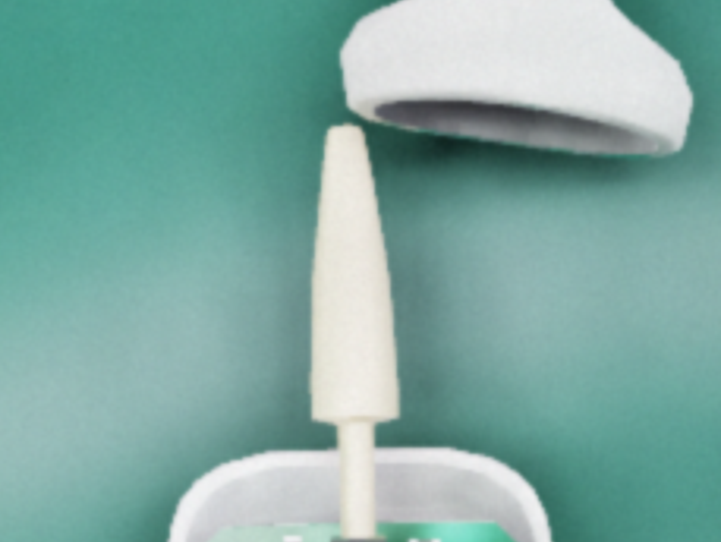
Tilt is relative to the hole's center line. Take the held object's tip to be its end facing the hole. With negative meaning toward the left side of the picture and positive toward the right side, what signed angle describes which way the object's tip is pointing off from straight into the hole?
-5°
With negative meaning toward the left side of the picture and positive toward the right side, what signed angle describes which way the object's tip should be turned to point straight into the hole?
+5°
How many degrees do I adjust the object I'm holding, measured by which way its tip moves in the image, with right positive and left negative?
5°
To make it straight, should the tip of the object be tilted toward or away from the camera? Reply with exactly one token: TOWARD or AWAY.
TOWARD
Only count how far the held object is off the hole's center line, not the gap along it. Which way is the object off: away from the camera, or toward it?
away
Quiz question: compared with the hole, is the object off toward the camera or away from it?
Away from it
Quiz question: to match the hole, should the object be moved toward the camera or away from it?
Toward it
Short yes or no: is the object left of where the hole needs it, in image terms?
Yes
